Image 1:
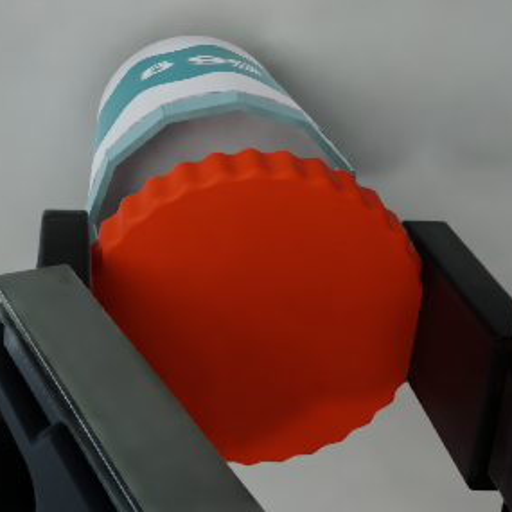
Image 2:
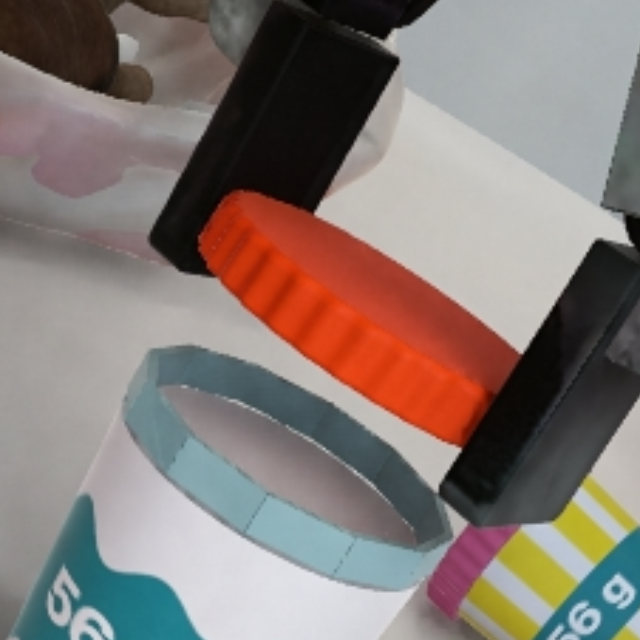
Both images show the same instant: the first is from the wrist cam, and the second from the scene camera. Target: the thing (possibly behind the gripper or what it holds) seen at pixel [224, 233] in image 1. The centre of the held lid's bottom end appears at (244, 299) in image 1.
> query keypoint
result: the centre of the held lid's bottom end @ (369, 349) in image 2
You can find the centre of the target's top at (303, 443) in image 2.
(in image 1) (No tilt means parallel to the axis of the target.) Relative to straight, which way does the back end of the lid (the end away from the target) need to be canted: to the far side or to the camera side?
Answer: Camera side
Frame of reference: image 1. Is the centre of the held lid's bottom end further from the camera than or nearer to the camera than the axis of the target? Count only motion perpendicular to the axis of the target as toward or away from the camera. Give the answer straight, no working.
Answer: Further
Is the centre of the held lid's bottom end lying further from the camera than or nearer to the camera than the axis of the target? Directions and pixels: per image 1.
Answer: Further
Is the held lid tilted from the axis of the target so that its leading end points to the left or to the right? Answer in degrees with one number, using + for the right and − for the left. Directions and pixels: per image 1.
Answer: 1
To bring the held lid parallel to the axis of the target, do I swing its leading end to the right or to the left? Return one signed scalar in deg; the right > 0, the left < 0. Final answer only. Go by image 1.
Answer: -1
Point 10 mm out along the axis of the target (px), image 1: (234, 262)
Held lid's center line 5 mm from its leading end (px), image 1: (250, 317)
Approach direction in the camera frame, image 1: [0.01, -0.32, 0.95]
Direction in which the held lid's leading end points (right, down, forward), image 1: [0.02, -0.37, 0.93]
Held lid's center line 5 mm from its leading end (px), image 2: (390, 317)
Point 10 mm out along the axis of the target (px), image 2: (342, 379)
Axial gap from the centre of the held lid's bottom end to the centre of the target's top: 14.1 mm
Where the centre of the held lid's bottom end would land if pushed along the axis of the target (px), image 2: (313, 438)
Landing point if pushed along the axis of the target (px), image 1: (230, 255)
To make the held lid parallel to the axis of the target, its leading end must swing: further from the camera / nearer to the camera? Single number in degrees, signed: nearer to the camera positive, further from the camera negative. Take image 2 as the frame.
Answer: -3
